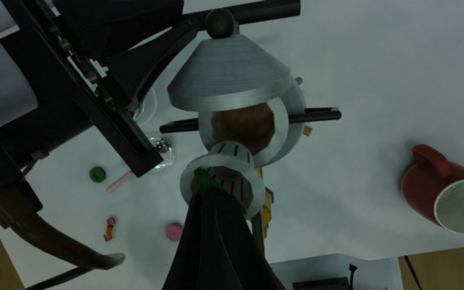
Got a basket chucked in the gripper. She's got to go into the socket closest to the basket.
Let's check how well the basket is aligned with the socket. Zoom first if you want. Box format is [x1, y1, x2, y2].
[120, 40, 360, 280]
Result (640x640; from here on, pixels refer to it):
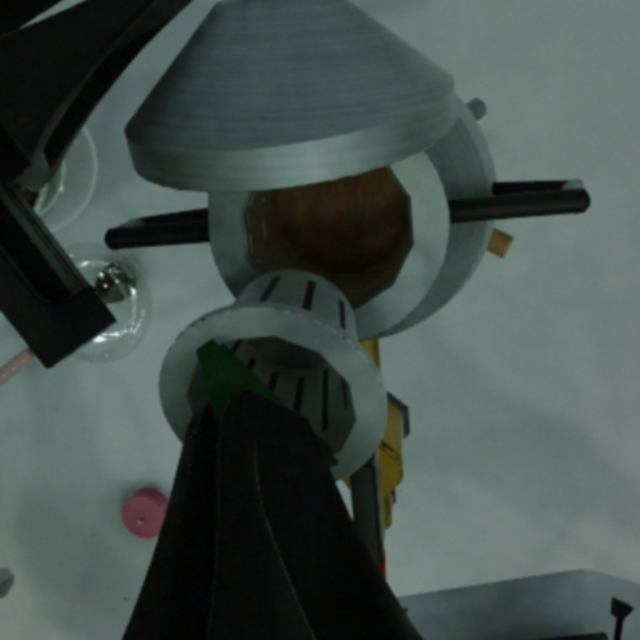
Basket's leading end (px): (294, 322)
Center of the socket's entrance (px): (325, 227)
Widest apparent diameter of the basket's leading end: 122 px
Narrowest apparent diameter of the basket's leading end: 101 px
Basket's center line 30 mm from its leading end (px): (275, 388)
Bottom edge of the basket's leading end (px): (297, 371)
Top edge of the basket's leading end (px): (291, 268)

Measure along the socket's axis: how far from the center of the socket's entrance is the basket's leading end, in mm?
Unclear when looking along the axis: roughly 0 to 12 mm. A side view would help.
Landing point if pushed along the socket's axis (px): (297, 317)
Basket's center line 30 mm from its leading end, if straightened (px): (273, 357)

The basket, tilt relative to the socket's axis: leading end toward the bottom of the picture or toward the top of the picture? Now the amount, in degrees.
Up, 16 degrees

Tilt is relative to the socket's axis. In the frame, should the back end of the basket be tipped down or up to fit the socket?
up

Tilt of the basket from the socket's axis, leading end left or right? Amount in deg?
0 degrees

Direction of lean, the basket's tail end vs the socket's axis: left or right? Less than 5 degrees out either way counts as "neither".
neither

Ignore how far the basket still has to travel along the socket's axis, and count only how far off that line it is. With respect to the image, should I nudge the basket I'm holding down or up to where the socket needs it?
up
